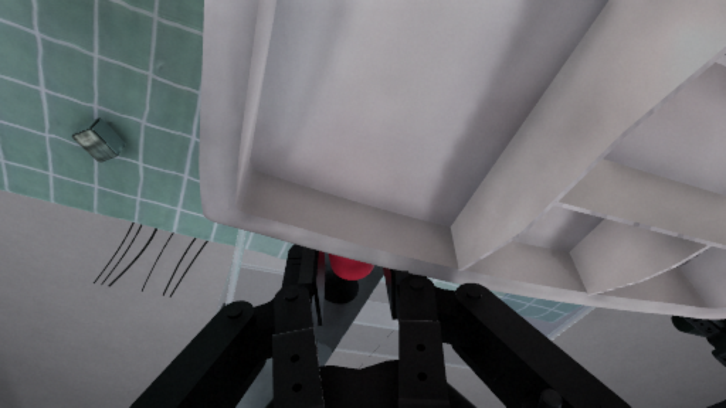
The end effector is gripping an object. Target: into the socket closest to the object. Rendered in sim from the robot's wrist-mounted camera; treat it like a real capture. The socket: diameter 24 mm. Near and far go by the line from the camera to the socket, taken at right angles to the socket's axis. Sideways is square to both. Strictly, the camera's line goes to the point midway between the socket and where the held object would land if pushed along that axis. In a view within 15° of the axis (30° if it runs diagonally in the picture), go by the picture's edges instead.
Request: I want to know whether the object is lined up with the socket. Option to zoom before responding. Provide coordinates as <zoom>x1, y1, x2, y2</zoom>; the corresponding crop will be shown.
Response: <zoom>280, 200, 430, 350</zoom>
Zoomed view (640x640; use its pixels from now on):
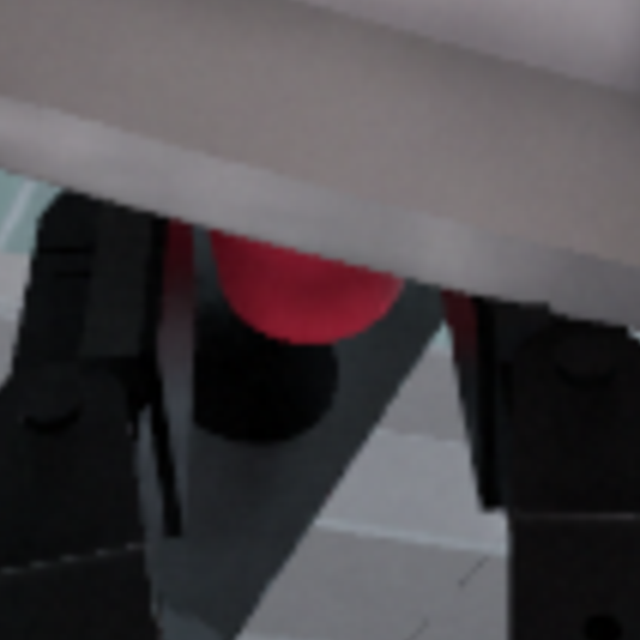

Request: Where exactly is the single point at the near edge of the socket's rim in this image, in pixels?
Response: x=202, y=429

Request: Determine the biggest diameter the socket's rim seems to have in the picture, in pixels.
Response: 201

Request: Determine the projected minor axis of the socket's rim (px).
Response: 160

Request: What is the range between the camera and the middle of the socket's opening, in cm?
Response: 20.4 cm

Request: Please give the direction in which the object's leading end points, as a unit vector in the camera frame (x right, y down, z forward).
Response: [0.01, 0.70, 0.72]

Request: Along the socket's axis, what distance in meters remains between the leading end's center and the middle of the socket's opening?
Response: 0.0191 m

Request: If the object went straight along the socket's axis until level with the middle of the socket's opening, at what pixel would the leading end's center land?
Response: x=260, y=369

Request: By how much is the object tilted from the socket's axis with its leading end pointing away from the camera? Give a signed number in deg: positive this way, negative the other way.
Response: 10

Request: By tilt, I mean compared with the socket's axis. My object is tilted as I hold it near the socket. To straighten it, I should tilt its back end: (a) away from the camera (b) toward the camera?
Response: a

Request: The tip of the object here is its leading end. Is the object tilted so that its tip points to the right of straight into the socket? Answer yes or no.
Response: yes

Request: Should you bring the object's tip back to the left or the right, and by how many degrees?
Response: The left, 18°

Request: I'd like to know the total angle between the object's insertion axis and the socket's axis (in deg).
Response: 21
